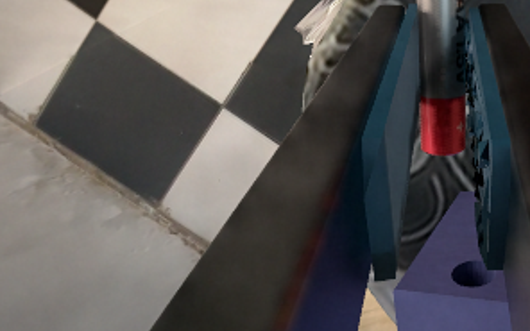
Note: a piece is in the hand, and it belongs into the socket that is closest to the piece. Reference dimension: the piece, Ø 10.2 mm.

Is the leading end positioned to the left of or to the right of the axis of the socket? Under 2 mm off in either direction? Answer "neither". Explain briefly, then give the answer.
Leading end at (443, 152), socket at (473, 273)
Gap along the axis ≈ 31.3 mm
Pushed straight in, it lands at (455, 279)
Its miss has a component of 18.4 px to the left
Scale that way ≈ 4.16 px/mm
Offset = 18.4 / 4.16 = 4.4 mm
=> left
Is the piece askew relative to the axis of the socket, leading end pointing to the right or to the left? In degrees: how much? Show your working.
Leading end at (443, 152)
30 mm back along its center line: (441, 21)
If it were straight, that would be at (430, 21)
The difference has a component of 10.9 px to the right
At about 4.58 px/mm, that's 10.9 / 4.58 = 2.4 mm
Its rear end leans asin(2.4 / 30) = 5° that way, so its leading end points to the left
=> left, 5°
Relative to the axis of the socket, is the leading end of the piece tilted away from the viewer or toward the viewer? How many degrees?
away, 4°
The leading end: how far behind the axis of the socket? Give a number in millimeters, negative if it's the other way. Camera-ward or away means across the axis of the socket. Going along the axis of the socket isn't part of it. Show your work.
Leading end at (443, 152), socket at (473, 273)
Gap along the axis ≈ 31.3 mm
Pushed straight in, it lands at (455, 279)
Its miss has a component of 4.8 px toward the viewer
Scale that way ≈ 2.49 px/mm
Offset = 4.8 / 2.49 = 1.9 mm
=> -1.9
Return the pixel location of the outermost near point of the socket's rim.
(475, 287)
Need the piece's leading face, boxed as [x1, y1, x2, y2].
[420, 144, 465, 161]
